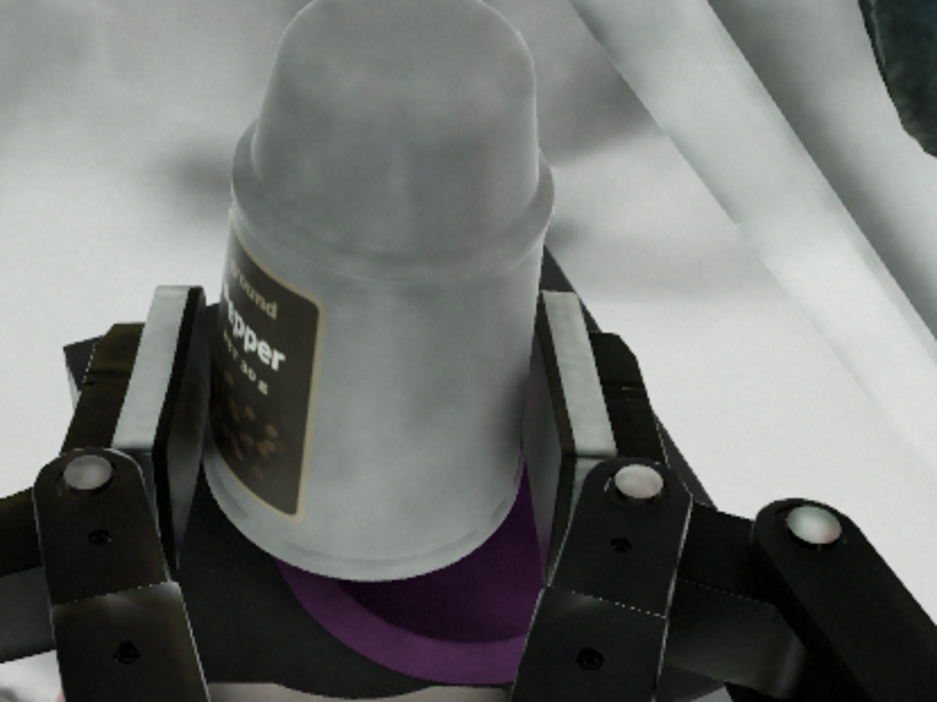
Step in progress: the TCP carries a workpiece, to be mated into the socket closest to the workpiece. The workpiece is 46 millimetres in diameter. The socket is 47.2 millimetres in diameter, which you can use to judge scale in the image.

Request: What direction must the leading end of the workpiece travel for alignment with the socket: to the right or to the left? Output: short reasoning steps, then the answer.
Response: Leading end at (362, 447), socket at (458, 492)
Gap along the axis ≈ 10.0 mm
Pushed straight in, it lands at (358, 483)
Its miss has a component of 100.4 px to the left
Scale that way ≈ 6.68 px/mm
Offset = 100.4 / 6.68 = 15.0 mm
=> Right

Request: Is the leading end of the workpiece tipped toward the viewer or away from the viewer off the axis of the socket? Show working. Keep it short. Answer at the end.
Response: Leading end at (362, 447)
50 mm back along its center line: (393, 175)
If it were straight, that would be at (391, 216)
The difference has a component of 43.9 px away from the viewer
At about 6.21 px/mm, that's 43.9 / 6.21 = 7.1 mm
Its tail end leans asin(7.1 / 50) = 8° that way, so its leading end points toward the viewer
=> Toward

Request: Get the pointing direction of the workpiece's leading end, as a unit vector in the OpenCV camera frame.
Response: [-0.08, 0.76, 0.65]

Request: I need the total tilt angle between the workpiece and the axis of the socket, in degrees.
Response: 8 degrees
